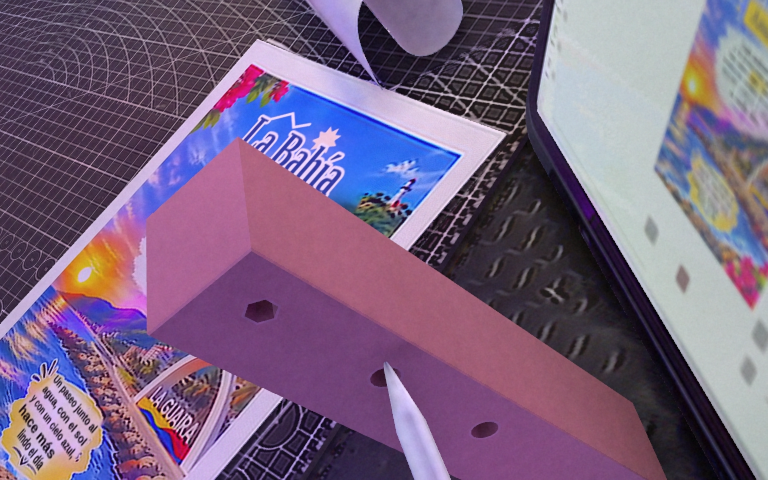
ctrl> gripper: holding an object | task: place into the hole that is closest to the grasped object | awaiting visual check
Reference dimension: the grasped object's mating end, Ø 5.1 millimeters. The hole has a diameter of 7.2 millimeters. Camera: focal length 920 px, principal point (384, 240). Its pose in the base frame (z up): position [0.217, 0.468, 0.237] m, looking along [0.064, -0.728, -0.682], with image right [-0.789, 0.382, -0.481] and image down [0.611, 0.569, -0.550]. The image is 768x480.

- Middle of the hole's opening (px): (385, 377)
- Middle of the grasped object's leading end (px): (385, 363)
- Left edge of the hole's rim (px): (370, 381)
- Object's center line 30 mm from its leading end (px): (428, 467)
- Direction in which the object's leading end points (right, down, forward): [-0.27, -0.56, 0.79]
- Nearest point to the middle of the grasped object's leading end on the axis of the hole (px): (388, 388)
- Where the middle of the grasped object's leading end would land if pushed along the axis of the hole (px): (382, 351)
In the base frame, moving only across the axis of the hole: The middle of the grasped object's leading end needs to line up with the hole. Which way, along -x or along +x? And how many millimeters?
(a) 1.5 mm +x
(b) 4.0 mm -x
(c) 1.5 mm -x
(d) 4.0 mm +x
d
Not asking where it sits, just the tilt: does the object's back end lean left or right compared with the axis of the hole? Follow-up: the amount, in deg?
Right, 6 deg
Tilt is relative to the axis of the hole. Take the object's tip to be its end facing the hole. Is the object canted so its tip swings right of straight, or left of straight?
Left
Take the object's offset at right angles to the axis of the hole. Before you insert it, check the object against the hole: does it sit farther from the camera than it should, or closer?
Closer
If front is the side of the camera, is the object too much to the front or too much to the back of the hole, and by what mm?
Too much to the front, 9.5 mm.
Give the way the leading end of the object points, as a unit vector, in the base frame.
[-0.08, -0.99, -0.10]
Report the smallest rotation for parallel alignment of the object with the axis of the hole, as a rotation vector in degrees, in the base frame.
[-6, 1, -9]
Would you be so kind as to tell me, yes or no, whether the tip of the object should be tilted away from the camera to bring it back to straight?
No
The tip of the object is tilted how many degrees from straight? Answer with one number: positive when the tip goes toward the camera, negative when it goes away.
-9°
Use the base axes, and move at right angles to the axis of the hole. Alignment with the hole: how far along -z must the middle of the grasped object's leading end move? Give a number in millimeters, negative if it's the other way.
8.5
